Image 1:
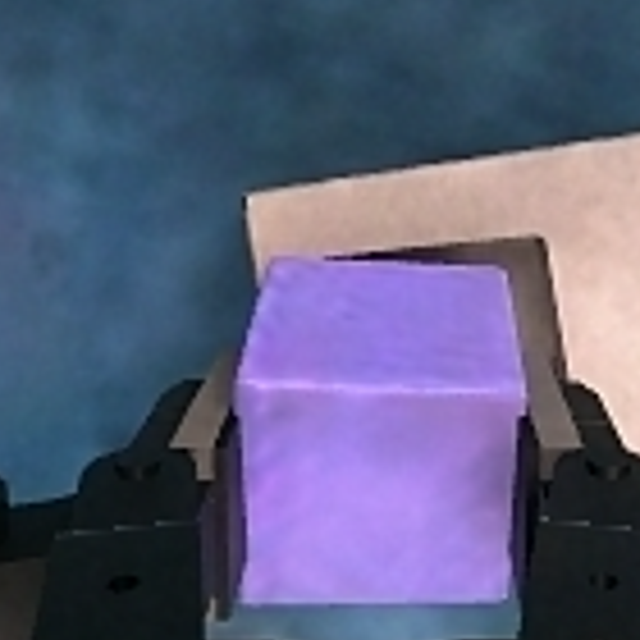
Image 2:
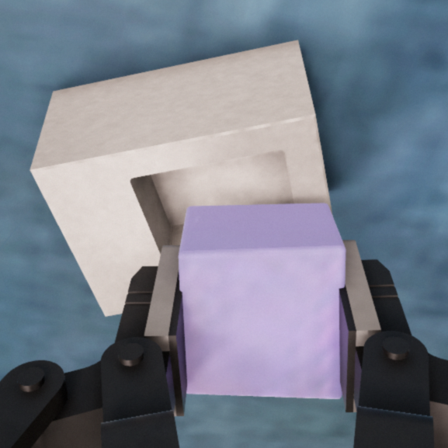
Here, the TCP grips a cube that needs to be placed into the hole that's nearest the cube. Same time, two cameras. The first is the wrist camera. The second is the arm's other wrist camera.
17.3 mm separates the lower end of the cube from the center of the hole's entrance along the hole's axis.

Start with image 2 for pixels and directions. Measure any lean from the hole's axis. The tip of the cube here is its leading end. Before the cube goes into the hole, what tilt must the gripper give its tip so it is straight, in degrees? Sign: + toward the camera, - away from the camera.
+26.7°
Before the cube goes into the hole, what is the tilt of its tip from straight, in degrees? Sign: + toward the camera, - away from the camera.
-26.7°
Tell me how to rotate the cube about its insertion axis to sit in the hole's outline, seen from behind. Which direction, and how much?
Counterclockwise, 10.3 degrees
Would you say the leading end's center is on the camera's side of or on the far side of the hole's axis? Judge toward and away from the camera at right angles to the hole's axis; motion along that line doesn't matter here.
Far side
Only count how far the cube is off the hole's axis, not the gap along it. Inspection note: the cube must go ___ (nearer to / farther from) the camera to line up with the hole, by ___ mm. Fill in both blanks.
Nearer to, 2.7 mm
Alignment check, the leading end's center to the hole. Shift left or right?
Left
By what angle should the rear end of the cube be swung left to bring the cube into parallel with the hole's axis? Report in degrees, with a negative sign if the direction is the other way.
-2.1
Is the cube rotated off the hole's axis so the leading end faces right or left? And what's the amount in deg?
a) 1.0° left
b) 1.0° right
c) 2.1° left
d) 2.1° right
d
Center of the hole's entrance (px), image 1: (444, 357)
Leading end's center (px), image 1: (385, 354)
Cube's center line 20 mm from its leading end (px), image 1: (383, 431)
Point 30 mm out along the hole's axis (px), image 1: (443, 382)
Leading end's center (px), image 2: (258, 267)
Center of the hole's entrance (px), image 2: (221, 218)
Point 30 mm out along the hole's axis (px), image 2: (225, 299)
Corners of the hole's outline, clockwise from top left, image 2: (128, 178), (283, 149), (305, 253), (168, 277)
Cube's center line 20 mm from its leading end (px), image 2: (259, 296)
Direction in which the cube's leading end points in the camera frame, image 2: [0.04, -0.20, 0.98]
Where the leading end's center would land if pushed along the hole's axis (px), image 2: (254, 223)
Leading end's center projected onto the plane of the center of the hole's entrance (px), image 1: (391, 342)
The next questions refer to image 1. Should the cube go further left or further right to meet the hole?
right
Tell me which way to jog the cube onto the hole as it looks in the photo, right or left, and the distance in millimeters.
Right, 9.4 millimeters
